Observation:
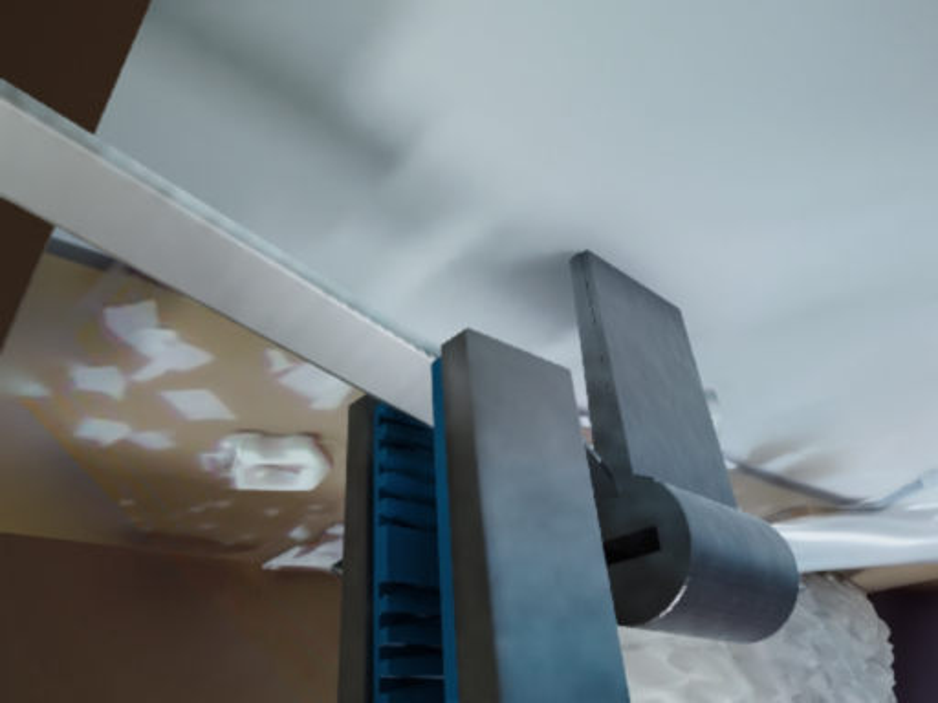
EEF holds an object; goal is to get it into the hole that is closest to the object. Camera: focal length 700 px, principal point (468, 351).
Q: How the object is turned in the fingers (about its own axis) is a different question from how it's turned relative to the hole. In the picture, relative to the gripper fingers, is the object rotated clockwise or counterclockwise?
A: It's rotated counterclockwise.
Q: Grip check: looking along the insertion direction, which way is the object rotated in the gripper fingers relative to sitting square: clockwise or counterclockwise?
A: Counterclockwise
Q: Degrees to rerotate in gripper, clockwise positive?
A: +18°
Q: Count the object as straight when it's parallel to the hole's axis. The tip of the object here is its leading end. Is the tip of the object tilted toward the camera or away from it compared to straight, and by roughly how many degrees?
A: Toward the camera, 7°
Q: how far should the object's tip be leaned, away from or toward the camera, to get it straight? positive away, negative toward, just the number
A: +7°
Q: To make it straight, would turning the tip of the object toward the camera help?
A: No
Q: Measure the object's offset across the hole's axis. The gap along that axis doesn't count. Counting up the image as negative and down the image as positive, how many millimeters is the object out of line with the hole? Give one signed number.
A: -8.6 mm
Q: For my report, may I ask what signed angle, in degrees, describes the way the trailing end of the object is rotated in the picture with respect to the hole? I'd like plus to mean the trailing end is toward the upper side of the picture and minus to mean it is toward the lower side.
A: +9°
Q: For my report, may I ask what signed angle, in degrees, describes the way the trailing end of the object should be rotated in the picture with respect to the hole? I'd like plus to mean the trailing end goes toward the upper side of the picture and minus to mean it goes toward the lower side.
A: -9°
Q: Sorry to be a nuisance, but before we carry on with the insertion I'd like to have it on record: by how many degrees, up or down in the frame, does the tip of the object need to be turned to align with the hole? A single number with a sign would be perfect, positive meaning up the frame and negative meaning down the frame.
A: +9°
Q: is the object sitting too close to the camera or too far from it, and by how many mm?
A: too close to the camera, 0.8 mm
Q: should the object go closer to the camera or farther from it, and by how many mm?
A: farther from the camera, 0.8 mm
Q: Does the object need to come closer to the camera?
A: No.
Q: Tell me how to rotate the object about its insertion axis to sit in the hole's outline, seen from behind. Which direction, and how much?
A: Clockwise, 17 degrees
